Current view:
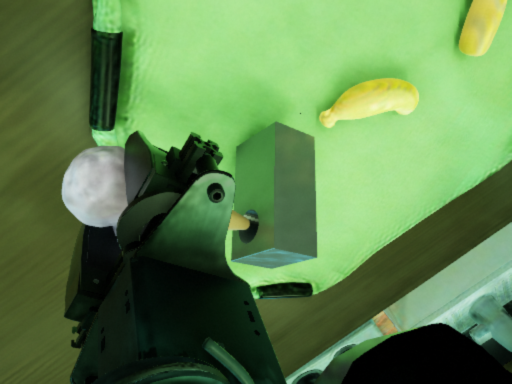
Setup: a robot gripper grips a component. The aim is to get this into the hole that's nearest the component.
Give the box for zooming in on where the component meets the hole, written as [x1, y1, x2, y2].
[200, 180, 300, 280]
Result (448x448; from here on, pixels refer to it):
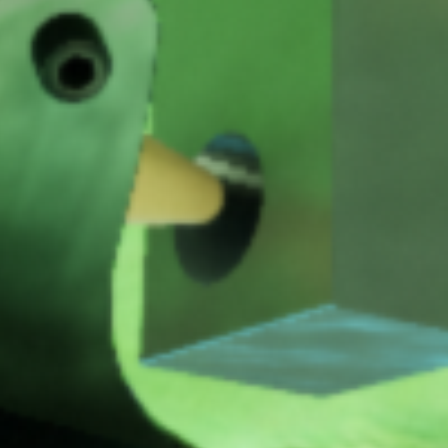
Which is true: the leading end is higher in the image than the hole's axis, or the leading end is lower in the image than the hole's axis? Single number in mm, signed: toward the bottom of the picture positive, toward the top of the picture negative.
-1
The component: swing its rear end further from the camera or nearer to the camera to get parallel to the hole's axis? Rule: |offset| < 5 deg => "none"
none
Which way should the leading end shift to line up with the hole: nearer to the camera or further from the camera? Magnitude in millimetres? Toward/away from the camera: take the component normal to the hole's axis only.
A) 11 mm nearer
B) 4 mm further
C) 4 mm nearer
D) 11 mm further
B
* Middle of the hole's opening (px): [217, 207]
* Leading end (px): [217, 201]
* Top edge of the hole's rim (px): [235, 131]
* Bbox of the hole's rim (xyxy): [173, 131, 263, 284]
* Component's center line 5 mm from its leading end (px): [182, 192]
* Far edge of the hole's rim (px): [177, 197]
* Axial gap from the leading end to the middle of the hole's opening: 3 mm
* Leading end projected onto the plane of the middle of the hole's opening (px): [235, 205]
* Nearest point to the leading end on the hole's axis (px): [199, 203]
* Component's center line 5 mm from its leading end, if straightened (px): [181, 192]
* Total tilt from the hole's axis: 3 deg
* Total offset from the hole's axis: 4 mm
